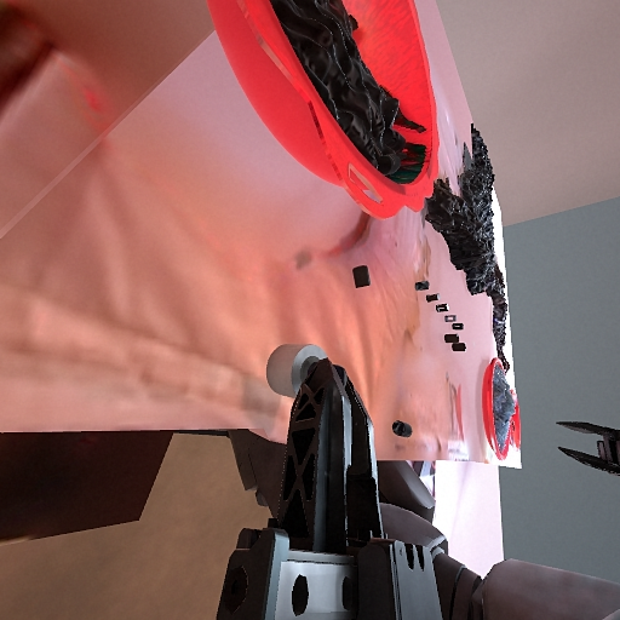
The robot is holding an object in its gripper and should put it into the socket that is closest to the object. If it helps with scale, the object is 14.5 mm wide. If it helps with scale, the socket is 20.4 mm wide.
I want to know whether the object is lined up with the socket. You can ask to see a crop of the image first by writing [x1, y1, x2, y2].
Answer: [260, 310, 390, 440]
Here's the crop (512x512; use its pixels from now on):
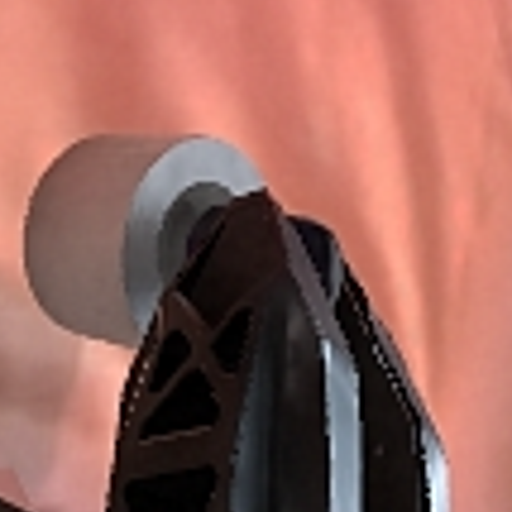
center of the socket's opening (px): (204, 247)
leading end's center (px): (219, 252)
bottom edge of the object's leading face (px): (211, 302)
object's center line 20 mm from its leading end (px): (322, 275)
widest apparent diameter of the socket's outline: 133 px
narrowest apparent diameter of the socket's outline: 91 px
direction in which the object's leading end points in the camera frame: [-0.69, 0.03, 0.72]
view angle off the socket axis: 45.3 deg
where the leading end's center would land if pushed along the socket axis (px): (194, 248)
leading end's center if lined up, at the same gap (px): (229, 250)

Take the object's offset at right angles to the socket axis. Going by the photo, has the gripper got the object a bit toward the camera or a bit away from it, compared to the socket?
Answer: A bit toward the camera, 2 mm.

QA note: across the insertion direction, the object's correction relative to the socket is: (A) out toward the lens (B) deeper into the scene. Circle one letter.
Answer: B
